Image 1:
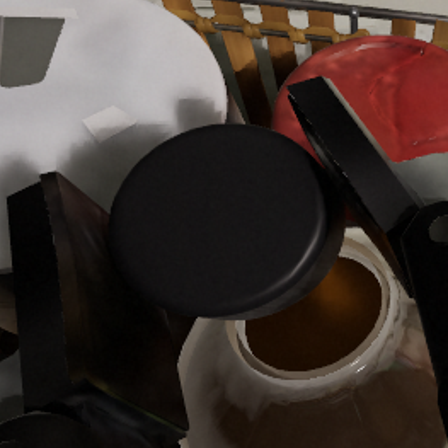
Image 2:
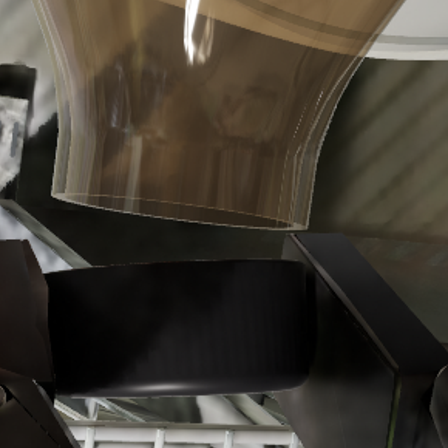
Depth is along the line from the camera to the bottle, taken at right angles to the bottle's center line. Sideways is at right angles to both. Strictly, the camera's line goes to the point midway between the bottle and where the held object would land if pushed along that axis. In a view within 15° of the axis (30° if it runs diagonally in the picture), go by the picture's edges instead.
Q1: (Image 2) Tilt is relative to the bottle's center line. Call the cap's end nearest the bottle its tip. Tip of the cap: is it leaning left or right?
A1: Left.
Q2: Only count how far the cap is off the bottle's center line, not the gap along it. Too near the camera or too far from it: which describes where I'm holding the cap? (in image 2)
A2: Too far from it.
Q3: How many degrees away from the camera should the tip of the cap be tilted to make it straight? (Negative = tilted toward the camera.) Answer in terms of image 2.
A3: -9°
